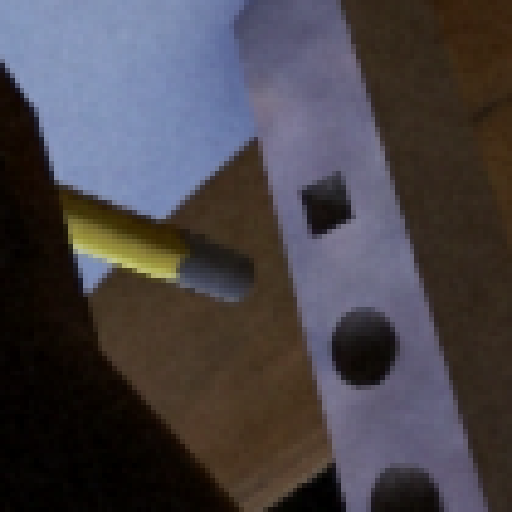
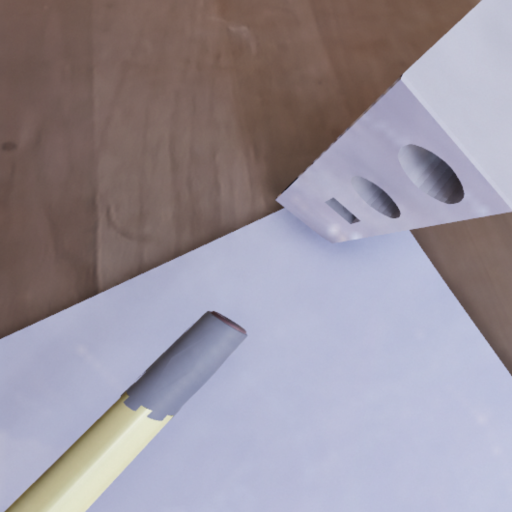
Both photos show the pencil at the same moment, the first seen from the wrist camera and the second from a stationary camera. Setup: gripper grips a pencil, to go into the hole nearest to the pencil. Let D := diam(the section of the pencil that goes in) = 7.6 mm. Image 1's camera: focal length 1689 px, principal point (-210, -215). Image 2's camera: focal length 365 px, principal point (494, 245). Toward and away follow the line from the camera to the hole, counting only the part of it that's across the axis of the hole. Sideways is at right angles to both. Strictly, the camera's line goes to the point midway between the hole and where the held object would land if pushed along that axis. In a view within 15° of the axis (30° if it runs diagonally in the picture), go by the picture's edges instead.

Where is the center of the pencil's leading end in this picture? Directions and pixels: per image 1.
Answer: (237, 277)
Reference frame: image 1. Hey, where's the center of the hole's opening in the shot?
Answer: (363, 347)
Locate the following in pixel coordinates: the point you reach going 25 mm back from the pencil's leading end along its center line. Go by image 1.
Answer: (114, 233)
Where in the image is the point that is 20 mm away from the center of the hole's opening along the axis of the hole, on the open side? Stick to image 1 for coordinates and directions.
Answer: (276, 317)
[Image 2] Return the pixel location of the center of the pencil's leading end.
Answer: (230, 321)
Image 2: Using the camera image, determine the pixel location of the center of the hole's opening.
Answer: (375, 198)
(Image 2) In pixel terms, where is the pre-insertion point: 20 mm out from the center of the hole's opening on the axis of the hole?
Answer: (306, 275)
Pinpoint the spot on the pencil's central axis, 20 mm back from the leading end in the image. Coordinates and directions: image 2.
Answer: (115, 439)
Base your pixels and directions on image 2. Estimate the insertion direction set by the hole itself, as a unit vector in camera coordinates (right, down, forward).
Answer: [0.49, -0.76, 0.43]
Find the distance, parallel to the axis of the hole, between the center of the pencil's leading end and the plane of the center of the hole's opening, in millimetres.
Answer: 32.5 mm
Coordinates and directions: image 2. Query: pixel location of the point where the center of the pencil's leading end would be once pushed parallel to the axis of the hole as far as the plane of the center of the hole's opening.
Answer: (358, 185)
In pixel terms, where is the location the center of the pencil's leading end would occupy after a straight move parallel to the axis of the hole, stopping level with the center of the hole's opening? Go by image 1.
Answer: (381, 328)
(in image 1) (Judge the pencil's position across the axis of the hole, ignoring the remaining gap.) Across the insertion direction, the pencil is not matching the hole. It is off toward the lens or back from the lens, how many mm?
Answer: Toward the lens, 2.3 mm.
